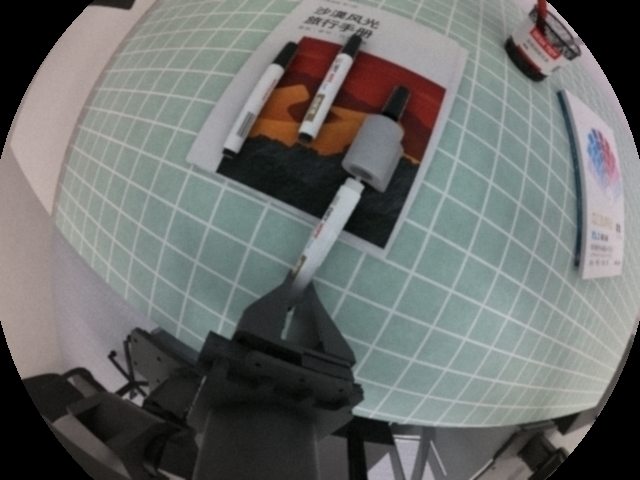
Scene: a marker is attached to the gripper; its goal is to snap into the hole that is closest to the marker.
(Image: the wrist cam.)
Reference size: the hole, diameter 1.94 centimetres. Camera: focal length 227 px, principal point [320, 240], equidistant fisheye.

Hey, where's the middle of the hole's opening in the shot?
[361, 173]
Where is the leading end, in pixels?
[359, 175]
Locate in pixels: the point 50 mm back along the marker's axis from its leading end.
[325, 234]
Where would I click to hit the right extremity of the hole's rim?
[372, 179]
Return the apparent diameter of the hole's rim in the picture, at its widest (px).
27 px
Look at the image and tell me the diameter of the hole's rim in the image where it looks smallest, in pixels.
7 px
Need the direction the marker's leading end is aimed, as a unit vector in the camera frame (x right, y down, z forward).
[0.50, -0.86, -0.09]
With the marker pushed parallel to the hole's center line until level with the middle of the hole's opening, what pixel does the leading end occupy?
[361, 173]
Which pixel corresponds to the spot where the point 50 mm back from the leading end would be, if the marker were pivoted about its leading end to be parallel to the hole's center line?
[328, 236]
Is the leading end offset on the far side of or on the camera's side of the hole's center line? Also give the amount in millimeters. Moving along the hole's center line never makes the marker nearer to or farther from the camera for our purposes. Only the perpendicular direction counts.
Can't tell exactly from this view: probably between 5.0 mm to the camera's side and 7.0 mm to the far side. A closer look or another angle would help.
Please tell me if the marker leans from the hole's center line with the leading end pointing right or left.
Right
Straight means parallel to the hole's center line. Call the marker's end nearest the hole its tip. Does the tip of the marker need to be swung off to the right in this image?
No.
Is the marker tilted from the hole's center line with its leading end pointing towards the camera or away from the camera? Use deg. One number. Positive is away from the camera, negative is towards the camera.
-2
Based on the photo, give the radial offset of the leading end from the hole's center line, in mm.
0.5 mm
